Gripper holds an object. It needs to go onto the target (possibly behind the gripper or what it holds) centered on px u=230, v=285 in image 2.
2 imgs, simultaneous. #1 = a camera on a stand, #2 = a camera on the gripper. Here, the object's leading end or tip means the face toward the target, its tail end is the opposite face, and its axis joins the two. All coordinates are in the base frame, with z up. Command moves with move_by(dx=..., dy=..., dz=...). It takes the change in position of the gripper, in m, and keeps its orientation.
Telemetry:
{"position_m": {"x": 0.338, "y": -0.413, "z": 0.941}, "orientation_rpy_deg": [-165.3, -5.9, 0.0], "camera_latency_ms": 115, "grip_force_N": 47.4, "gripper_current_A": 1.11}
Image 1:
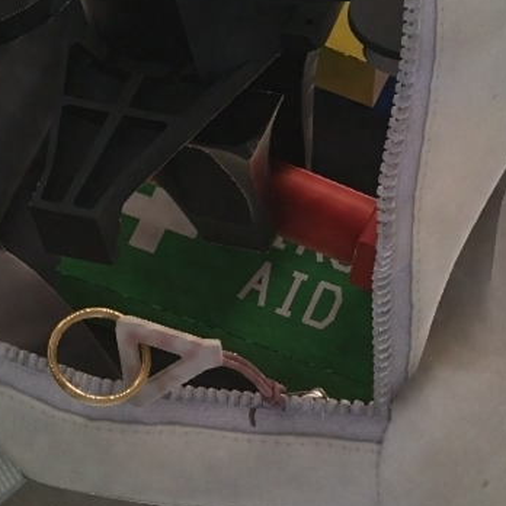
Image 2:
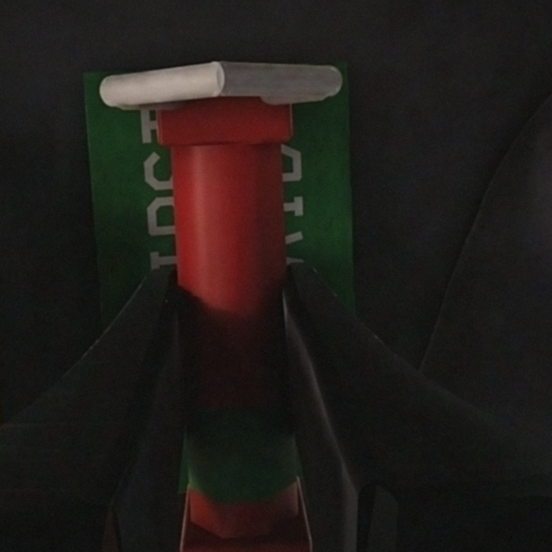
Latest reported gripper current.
1.11 A
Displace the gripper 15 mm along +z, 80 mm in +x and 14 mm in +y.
move_by(dx=0.080, dy=0.014, dz=0.015)
